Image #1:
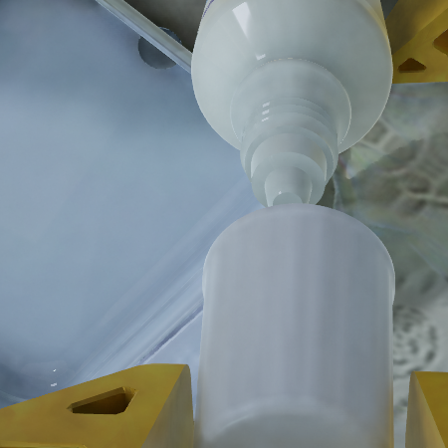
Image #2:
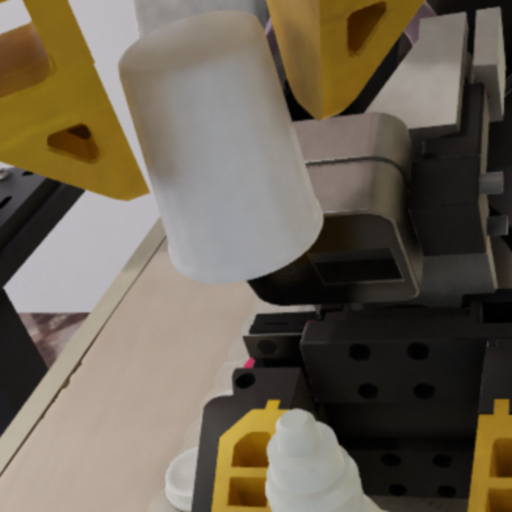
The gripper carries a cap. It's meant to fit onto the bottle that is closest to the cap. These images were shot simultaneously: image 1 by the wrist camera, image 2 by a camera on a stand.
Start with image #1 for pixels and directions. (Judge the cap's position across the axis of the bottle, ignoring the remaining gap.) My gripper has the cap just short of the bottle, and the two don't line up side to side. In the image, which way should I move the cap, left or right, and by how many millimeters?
Left, 2.1 mm

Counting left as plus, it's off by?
-2.1 mm

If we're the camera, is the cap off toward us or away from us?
toward us

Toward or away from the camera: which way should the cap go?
Away from the camera
